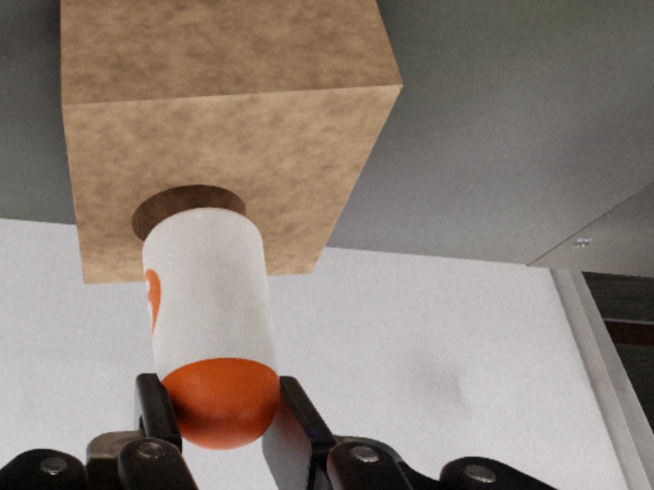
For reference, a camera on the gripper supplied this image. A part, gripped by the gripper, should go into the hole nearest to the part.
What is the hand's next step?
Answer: Tilt the part's back end 9° to the far side, pivoting on its leading end. Move the part 0.0027 m left and 0.0059 m to the far side. Then slide it straight in.
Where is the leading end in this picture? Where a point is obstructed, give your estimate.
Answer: [200, 244]
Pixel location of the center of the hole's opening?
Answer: [188, 219]
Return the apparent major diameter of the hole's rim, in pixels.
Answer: 115
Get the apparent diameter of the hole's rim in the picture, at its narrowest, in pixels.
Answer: 64
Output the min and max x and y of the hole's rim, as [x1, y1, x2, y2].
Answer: [131, 185, 246, 249]
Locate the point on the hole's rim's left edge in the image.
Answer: [131, 227]
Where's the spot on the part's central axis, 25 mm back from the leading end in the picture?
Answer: [209, 316]
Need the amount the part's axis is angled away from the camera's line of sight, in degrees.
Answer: 50
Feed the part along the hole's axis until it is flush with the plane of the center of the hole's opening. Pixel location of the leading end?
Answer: [196, 207]
